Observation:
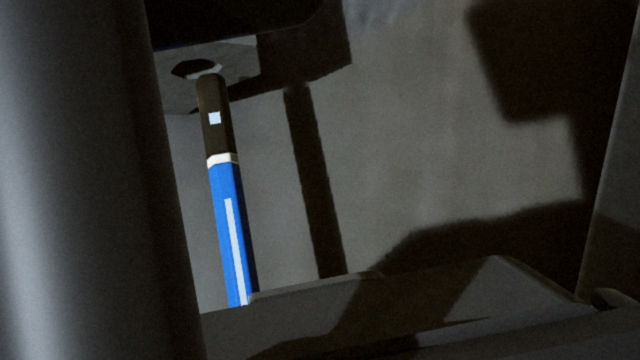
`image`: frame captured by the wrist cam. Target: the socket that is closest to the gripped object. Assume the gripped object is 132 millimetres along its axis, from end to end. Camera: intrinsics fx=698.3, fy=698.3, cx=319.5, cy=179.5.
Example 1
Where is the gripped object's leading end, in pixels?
(209, 75)
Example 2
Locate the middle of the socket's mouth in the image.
(196, 69)
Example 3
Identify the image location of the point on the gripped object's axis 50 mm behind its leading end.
(238, 260)
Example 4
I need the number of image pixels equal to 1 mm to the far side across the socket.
1.5
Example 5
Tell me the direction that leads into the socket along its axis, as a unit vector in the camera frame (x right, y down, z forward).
[-0.16, -0.96, 0.22]
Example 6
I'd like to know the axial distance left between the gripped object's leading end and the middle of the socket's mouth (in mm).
2.9 mm
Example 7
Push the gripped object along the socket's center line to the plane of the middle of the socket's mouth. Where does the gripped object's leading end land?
(207, 65)
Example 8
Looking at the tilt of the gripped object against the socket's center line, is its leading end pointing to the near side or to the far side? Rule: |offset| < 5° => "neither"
neither
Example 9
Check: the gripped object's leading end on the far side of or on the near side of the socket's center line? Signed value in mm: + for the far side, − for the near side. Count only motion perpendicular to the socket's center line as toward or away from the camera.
-1.7
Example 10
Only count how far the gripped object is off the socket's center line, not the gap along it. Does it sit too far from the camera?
No.
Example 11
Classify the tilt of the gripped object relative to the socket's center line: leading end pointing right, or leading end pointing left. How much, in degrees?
Left, 1°
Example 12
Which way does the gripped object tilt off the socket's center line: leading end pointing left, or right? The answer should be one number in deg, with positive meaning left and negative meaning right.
1
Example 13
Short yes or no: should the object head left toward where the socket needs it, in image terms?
Yes
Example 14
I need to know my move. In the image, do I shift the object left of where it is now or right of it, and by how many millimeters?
Left of it, 3.1 mm
